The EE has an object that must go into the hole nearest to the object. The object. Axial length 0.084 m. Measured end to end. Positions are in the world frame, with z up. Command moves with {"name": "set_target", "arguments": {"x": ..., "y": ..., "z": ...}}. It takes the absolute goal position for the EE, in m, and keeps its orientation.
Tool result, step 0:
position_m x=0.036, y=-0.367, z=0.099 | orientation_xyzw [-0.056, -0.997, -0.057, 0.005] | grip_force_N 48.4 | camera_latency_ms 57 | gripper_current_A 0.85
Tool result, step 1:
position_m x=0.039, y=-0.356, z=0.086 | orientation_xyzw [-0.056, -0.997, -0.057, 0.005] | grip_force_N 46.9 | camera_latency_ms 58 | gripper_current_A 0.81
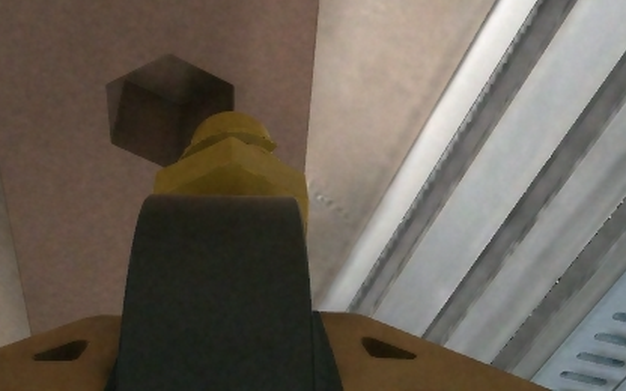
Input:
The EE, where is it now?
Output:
x=0.039, y=-0.356, z=0.086

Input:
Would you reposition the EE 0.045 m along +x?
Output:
{"name": "set_target", "arguments": {"x": 0.084, "y": -0.356, "z": 0.086}}
